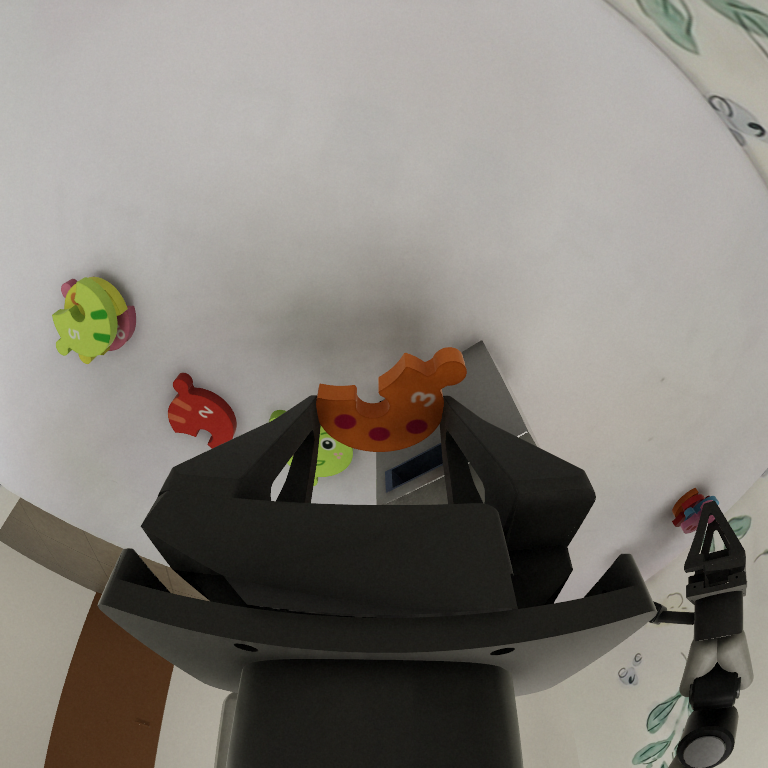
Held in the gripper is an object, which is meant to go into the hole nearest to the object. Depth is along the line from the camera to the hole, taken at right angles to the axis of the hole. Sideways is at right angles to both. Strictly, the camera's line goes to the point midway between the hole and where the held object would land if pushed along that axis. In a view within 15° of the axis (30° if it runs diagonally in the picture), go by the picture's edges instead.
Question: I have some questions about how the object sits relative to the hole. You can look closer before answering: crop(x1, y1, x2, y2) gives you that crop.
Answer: crop(310, 310, 530, 530)
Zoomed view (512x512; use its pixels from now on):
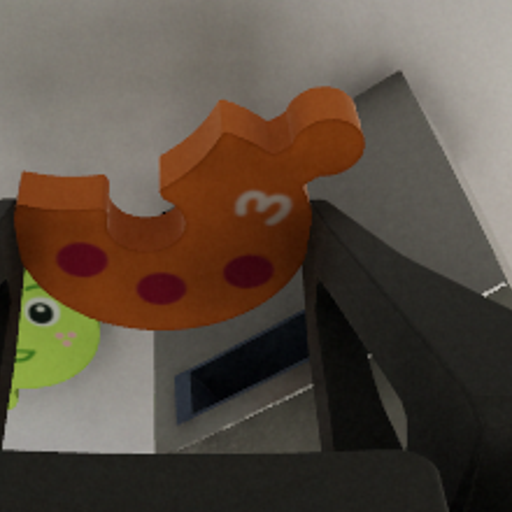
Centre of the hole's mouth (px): [286, 344]
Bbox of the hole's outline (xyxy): [190, 270, 395, 414]
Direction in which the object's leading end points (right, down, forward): [0.58, 0.60, 0.56]
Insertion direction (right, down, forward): [0.59, 0.67, 0.46]
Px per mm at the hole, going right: 5.1
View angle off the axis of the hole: 49 degrees
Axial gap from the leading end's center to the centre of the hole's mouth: 16.1 mm
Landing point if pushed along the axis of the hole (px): [286, 345]
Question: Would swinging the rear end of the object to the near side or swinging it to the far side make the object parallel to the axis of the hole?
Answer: Far side
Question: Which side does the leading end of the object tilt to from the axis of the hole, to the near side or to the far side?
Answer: Far side
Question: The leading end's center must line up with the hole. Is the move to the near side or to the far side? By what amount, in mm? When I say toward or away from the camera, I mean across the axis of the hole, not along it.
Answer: Far side, 0.1 mm
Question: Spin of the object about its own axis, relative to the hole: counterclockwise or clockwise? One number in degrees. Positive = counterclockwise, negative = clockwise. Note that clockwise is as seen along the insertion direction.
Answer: -5
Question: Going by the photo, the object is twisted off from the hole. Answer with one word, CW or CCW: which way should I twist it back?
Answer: CCW
